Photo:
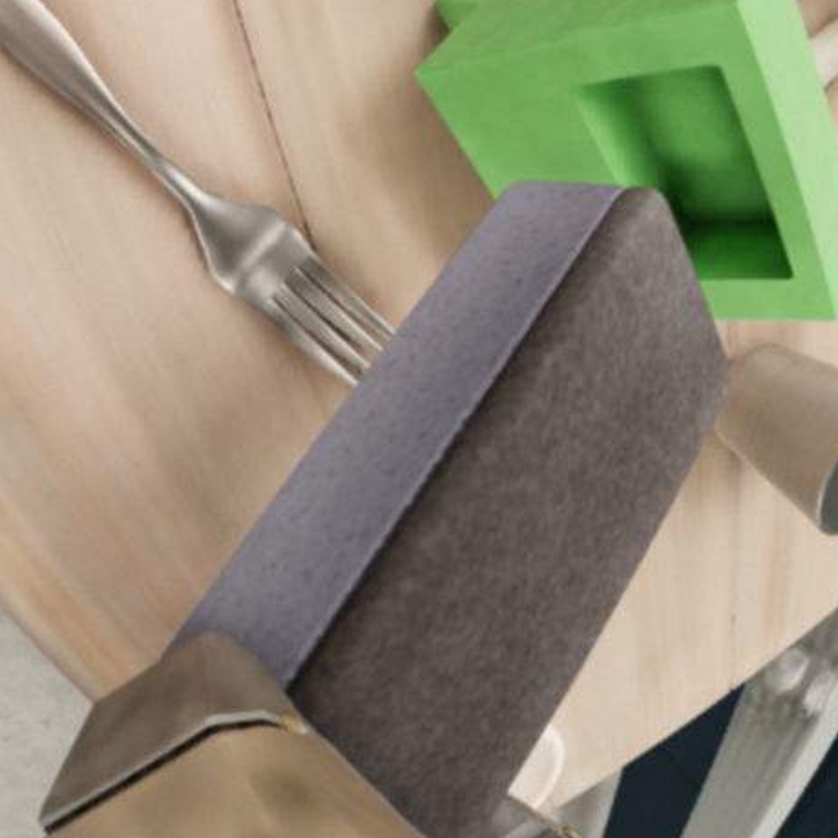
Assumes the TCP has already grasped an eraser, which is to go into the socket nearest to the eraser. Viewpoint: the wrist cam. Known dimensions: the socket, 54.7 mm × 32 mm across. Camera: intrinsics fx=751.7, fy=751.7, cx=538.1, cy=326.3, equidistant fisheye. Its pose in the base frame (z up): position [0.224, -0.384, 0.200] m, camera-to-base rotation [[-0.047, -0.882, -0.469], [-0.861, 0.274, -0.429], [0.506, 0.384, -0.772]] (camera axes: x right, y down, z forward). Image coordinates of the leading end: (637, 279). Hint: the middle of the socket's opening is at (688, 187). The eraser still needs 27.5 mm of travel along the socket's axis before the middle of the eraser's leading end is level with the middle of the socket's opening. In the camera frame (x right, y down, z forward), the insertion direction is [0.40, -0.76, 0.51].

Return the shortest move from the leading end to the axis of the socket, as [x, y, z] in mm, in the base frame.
[-1.1, -1.2, 0.9]
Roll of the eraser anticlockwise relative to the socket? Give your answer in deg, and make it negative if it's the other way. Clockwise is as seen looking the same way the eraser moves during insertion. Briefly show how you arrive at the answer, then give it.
Across its leading end, its midline runs from (575, 270) to (707, 289)
Matched to the socket, that would run from (577, 273) to (705, 285)
So it's rolled about 4° clockwise
=> -4
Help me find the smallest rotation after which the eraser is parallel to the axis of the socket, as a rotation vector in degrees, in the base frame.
[6, 3, 0]
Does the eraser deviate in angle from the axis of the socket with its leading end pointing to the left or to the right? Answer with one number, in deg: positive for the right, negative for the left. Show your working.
Leading end at (637, 279)
50 mm back along its center line: (492, 515)
If it were straight, that would be at (522, 524)
The difference has a component of 32.1 px to the left
At about 6.62 px/mm, that's 32.1 / 6.62 = 4.8 mm
Its tail end leans asin(4.8 / 50) = 6° that way, so its leading end points to the right
=> 6
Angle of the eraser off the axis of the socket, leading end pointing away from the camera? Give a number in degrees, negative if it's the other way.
-5
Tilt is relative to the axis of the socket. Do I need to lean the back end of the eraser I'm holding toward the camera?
Yes.
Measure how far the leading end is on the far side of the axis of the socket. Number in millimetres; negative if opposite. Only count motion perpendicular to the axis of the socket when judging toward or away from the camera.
-0.6
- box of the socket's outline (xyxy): [567, 62, 795, 280]
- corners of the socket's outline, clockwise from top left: (567, 88), (718, 62), (795, 279), (665, 280)
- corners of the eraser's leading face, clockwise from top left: (525, 175), (667, 182), (735, 373), (616, 347)
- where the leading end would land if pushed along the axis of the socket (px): (681, 181)
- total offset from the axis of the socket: 1.9 mm
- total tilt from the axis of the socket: 7°
